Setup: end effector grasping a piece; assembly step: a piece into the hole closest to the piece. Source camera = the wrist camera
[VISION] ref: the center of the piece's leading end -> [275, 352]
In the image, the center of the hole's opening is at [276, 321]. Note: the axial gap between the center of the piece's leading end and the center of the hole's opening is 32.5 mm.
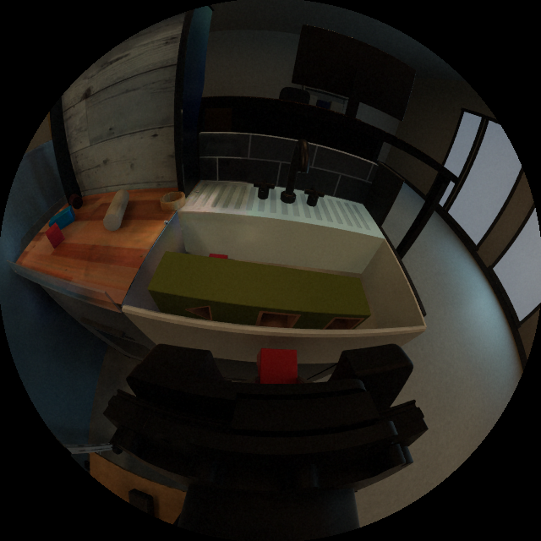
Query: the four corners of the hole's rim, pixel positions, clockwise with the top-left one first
[262, 312], [296, 316], [287, 329], [258, 326]
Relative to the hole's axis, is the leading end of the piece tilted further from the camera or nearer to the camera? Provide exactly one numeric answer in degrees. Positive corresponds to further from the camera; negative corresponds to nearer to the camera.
-4.5
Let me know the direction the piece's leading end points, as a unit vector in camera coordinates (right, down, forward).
[0.02, -0.80, 0.60]
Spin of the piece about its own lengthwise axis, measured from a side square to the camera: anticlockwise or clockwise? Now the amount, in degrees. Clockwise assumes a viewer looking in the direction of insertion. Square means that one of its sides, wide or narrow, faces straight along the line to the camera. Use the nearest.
11.9° clockwise
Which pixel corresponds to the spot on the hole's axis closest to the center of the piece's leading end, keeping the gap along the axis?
[276, 354]
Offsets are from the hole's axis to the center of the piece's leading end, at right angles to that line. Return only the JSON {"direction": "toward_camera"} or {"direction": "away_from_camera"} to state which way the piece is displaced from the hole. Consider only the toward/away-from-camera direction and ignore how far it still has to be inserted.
{"direction": "toward_camera"}
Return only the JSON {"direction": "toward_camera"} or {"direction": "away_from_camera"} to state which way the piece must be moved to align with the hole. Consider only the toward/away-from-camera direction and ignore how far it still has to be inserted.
{"direction": "away_from_camera"}
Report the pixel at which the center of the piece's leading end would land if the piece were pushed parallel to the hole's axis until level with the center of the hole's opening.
[275, 318]
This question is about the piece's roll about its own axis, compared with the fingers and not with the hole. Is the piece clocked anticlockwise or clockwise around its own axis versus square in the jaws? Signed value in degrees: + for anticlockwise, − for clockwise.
-12.8
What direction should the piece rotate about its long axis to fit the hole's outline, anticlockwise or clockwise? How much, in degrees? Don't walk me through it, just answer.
0.1° clockwise
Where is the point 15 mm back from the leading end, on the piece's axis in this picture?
[275, 369]
